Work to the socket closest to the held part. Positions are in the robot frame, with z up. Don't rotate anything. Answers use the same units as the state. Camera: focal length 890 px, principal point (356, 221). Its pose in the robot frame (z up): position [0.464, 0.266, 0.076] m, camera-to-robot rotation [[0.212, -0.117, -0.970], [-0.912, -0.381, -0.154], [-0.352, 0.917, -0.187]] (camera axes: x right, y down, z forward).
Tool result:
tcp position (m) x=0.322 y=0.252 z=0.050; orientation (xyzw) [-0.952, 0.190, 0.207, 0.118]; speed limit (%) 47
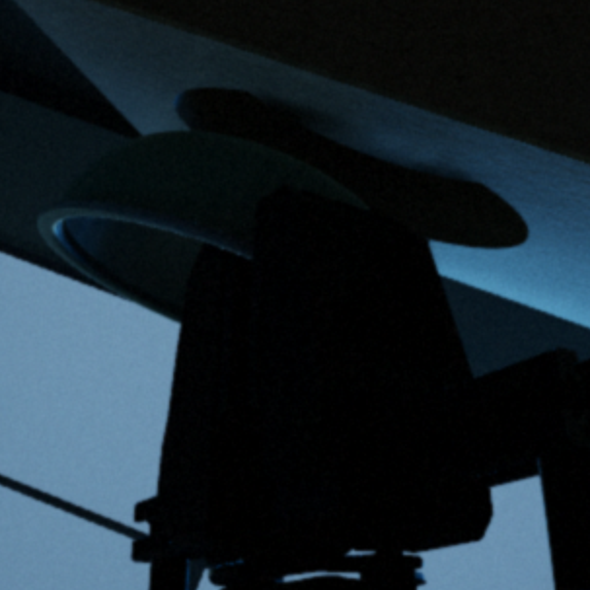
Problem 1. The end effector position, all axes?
x=0.322 y=0.252 z=0.050
